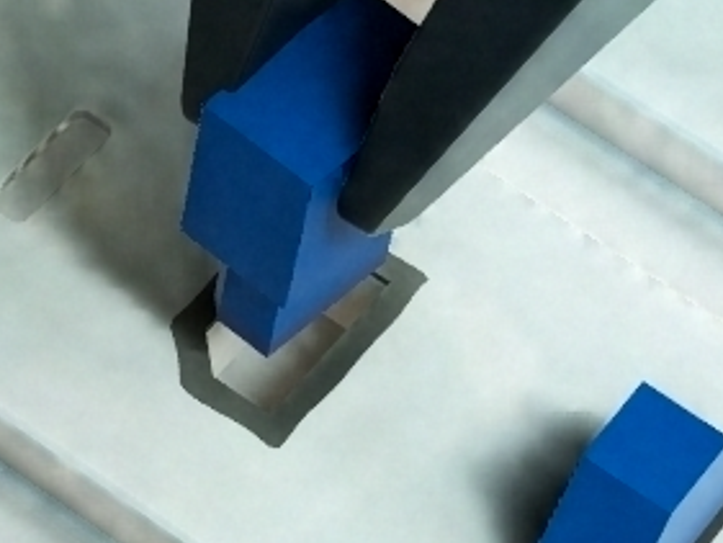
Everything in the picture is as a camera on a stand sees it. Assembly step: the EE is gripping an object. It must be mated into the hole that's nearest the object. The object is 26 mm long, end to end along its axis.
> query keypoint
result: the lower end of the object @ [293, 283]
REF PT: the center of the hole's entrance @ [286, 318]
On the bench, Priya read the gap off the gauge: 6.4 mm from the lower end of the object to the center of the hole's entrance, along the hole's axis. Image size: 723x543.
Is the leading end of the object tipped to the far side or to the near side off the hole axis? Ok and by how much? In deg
Near side, 7 degrees

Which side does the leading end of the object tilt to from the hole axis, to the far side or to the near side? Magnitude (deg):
Near side, 7 degrees

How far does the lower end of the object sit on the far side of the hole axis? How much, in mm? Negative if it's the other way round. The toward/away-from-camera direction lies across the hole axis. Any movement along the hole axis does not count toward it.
-0.4
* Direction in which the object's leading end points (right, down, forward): [-0.21, 0.64, 0.74]
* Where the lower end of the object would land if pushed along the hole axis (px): [287, 322]
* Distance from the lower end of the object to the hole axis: 0.4 mm
